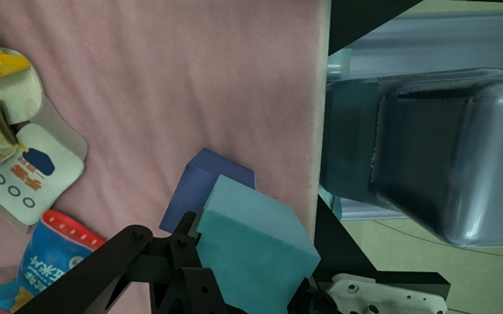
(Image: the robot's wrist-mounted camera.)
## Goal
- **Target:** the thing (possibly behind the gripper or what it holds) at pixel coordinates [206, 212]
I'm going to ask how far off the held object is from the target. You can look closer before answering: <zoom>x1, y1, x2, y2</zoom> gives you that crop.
<zoom>120, 54, 380, 314</zoom>
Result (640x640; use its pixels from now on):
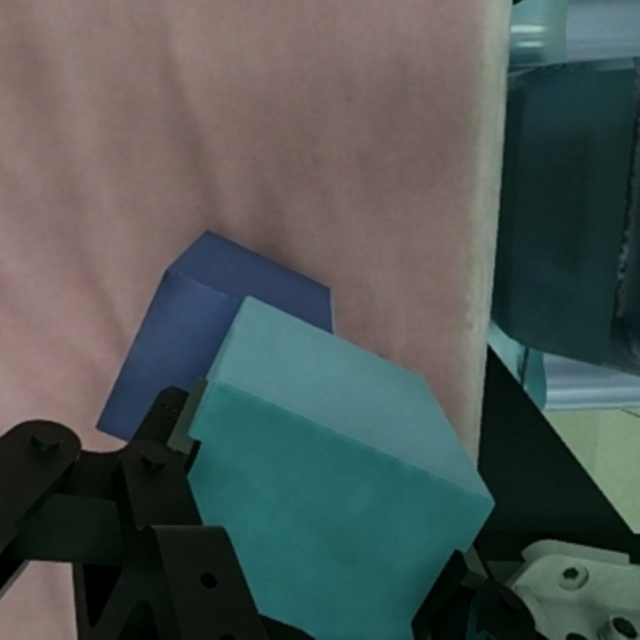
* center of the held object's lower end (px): (294, 419)
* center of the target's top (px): (212, 389)
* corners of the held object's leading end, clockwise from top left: (247, 293), (424, 376), (336, 533), (164, 462)
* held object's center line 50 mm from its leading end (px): (292, 512)
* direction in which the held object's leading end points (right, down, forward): [-0.05, -0.18, 0.98]
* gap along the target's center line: 6.3 mm
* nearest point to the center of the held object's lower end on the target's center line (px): (209, 398)
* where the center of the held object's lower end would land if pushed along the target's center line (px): (294, 410)
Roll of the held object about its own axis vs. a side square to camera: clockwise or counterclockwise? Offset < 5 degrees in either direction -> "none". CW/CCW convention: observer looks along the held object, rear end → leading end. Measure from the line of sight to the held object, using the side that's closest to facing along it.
clockwise
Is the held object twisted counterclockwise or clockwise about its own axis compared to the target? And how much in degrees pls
0 degrees
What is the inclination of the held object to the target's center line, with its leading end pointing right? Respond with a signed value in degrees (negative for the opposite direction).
-1
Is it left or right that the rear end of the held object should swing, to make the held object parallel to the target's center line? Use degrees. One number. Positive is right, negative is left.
-1
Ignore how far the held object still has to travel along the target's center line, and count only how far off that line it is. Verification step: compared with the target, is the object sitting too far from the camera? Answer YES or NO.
YES
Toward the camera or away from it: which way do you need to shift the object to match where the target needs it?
Toward
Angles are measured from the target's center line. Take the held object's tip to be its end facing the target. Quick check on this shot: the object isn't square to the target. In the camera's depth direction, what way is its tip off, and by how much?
Away from the camera, 4°
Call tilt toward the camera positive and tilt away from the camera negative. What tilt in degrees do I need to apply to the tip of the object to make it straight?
+4°
